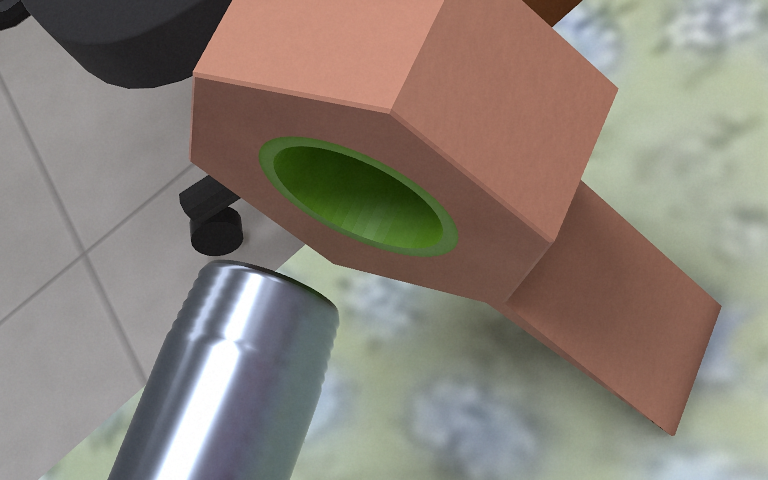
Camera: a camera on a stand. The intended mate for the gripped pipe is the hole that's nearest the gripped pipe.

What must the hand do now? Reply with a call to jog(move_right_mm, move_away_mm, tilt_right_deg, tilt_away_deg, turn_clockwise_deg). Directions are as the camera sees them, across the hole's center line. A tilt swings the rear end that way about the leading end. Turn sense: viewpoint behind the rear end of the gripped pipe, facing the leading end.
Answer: jog(7.1, -12.6, -5, -2, 0)
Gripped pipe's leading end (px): (272, 290)
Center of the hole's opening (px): (357, 199)
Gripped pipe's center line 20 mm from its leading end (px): (236, 383)
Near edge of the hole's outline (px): (374, 166)
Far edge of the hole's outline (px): (342, 228)
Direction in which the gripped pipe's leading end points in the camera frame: [0.32, -0.89, 0.31]
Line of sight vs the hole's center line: 68°
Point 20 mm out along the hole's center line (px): (315, 286)
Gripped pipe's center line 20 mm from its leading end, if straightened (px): (228, 378)
